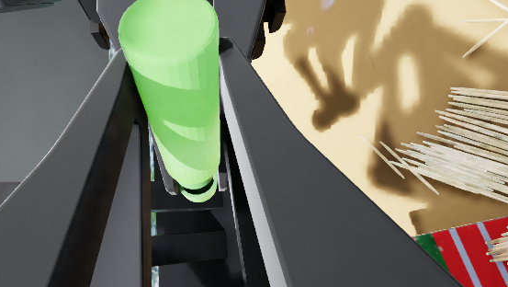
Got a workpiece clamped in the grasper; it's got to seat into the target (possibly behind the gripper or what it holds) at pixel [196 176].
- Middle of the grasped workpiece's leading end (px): (194, 170)
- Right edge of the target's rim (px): (214, 176)
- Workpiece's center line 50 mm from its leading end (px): (178, 84)
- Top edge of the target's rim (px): (196, 158)
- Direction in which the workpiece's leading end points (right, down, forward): [0.09, 0.44, 0.89]
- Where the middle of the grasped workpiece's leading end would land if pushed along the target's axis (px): (197, 180)
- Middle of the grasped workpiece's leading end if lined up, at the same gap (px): (193, 165)
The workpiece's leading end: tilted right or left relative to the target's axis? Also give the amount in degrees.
Right, 1°
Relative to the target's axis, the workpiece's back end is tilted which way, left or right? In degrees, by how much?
Left, 1°
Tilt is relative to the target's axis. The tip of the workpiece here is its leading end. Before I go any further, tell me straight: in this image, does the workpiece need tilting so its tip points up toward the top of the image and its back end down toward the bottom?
Yes
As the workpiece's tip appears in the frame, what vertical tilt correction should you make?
Tip tilted up
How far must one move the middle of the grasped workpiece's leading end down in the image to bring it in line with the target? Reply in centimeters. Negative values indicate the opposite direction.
-0.18
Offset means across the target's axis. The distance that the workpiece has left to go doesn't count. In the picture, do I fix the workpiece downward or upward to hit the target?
Fix it upward in the picture.
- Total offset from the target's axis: 0.18 cm
